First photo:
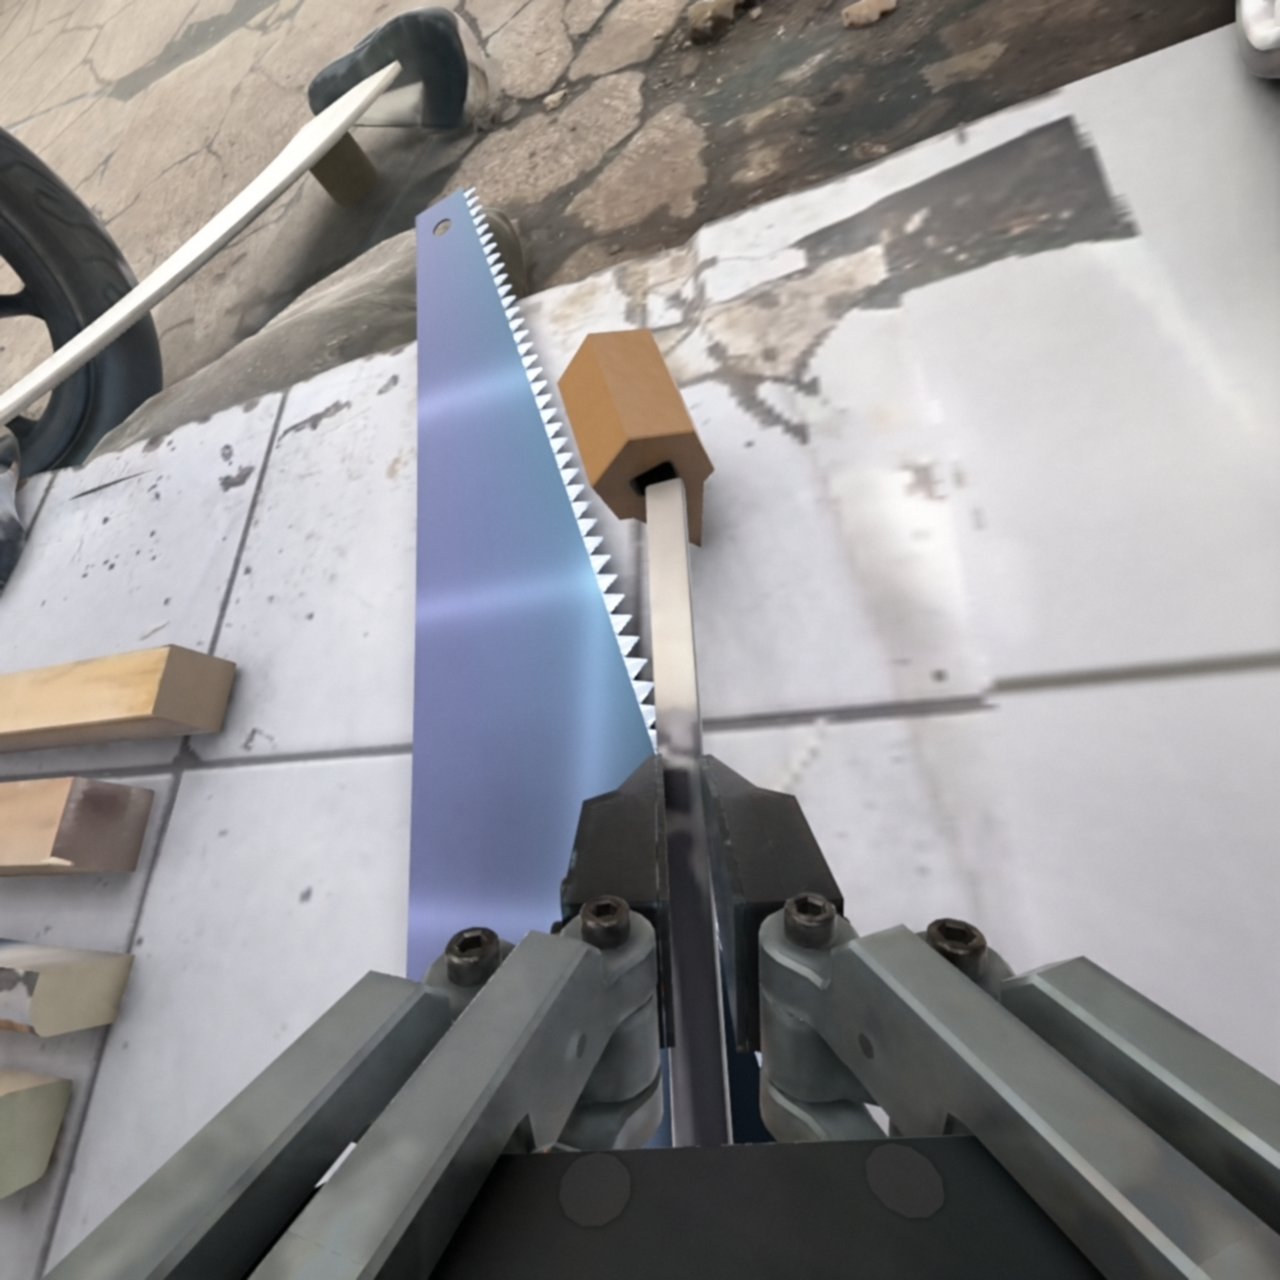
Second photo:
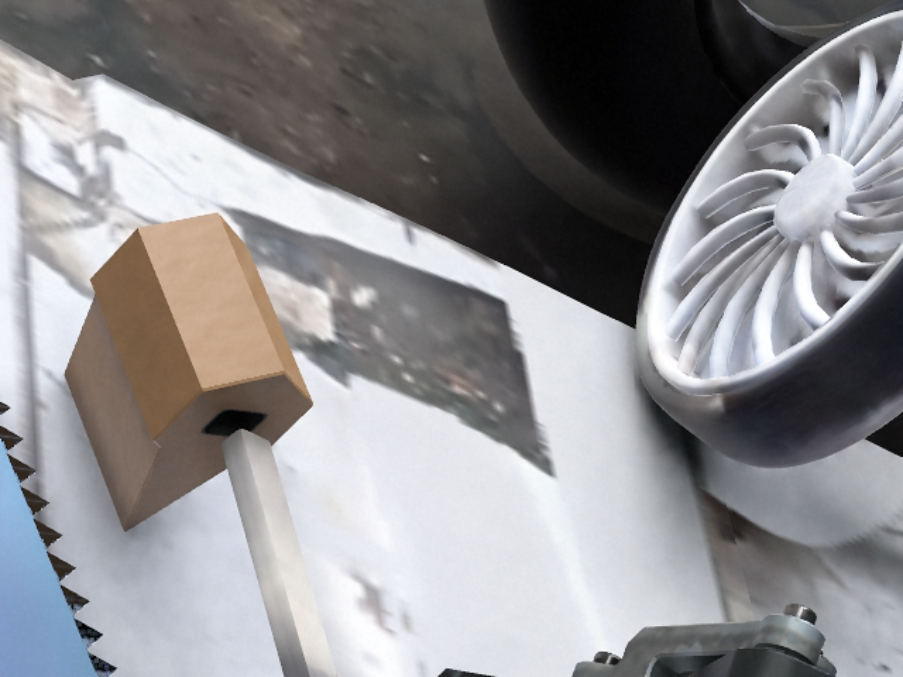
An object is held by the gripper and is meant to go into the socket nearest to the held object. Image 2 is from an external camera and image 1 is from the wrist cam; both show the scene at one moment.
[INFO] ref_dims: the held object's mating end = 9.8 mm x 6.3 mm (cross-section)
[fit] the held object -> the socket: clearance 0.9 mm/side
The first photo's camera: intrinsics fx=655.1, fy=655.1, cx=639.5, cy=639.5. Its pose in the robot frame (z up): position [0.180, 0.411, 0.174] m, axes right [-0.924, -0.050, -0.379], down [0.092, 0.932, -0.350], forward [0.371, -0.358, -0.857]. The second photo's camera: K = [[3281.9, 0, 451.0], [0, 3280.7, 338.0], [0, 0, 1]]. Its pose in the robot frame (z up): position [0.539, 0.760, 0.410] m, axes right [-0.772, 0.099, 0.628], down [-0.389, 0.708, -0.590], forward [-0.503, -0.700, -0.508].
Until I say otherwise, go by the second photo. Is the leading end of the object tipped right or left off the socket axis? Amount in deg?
right, 5 deg

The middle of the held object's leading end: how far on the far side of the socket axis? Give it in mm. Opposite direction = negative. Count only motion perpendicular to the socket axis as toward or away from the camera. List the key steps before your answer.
The second photo: leading end at [245, 442], socket at [234, 423]
The first photo: leading end at [665, 488], socket at [654, 478]
Let g be the gap along the axis, d the offset away from the second photo's camera, and s the offset to the right in the second photo
s ≈ 0.6 mm
In the second photo it looks 4.3 mm out along the axis: 0.87 g + 0.48 d = 4.3
In the first photo it looks 1.7 mm across the axis (right is positive): 0.84 d + 0.54 s = 1.7
Solving: g = 4.0 mm, d = 1.6 mm
Answer: +1.6

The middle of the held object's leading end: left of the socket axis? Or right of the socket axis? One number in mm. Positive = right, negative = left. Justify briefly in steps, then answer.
Leading end at [245, 442], socket at [234, 423]
Gap along the axis ≈ 4.0 mm
Pushed straight in, it lands at [238, 426]
Its miss has a component of 2.8 px right
Scale that way ≈ 5.02 px/mm
Offset = 2.8 / 5.02 = 0.6 mm
Answer: +0.6

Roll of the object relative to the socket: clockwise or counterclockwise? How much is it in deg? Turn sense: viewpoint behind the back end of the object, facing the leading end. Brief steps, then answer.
Across its leading end, its midline runs from [233, 451] to [256, 433]
Matched to the socket, that would run from [236, 452] to [253, 432]
So it's rolled about 11° clockwise
Answer: clockwise, 11 deg

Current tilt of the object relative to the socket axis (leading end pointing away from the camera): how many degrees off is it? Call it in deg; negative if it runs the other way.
+13

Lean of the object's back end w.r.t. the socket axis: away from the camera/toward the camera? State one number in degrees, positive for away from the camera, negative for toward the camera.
-13

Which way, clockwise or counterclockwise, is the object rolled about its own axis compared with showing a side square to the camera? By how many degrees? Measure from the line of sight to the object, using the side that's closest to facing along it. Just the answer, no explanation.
counterclockwise, 33 deg

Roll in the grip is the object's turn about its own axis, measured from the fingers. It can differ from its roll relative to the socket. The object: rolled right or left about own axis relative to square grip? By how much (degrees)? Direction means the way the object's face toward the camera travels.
left, 10 deg

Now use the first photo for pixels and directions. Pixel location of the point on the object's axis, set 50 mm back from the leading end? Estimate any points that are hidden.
[675, 661]

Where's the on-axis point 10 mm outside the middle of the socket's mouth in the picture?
[665, 507]

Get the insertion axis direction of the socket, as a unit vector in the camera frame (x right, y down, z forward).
[-0.27, -0.84, 0.46]

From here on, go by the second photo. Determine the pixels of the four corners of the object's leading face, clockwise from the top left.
[217, 442], [239, 423], [272, 442], [250, 460]

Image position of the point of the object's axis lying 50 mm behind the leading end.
[298, 632]

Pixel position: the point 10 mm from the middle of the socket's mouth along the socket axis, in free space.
[250, 464]

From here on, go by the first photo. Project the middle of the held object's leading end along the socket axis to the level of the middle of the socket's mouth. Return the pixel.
[660, 477]

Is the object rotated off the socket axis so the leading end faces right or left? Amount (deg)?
right, 14 deg

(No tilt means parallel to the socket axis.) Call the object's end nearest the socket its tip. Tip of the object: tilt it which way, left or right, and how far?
14° to the left
